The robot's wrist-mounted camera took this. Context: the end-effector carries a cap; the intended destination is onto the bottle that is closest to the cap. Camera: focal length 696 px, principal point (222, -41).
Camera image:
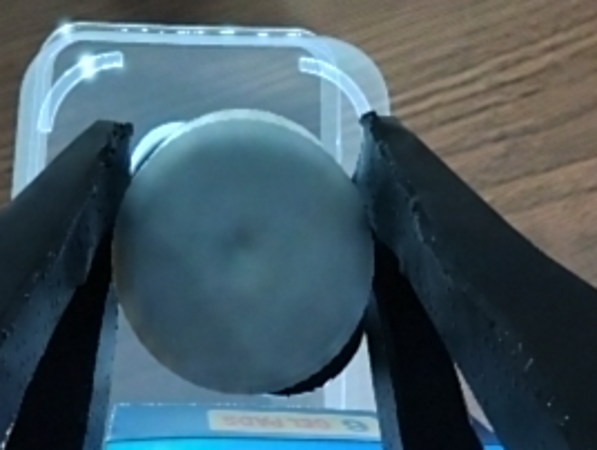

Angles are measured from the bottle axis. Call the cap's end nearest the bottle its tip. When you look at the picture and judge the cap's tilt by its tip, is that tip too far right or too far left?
The tip is too far right.
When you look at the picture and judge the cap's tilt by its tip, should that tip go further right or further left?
The tip should go further left.
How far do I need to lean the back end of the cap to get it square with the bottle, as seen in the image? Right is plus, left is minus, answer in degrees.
8°
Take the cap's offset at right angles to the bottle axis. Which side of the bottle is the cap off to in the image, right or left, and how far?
Left, 7.2 mm
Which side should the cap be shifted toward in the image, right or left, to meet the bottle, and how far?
Right, 7.2 mm
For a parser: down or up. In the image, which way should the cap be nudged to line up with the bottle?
down
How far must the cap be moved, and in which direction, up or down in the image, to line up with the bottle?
11.9 mm down
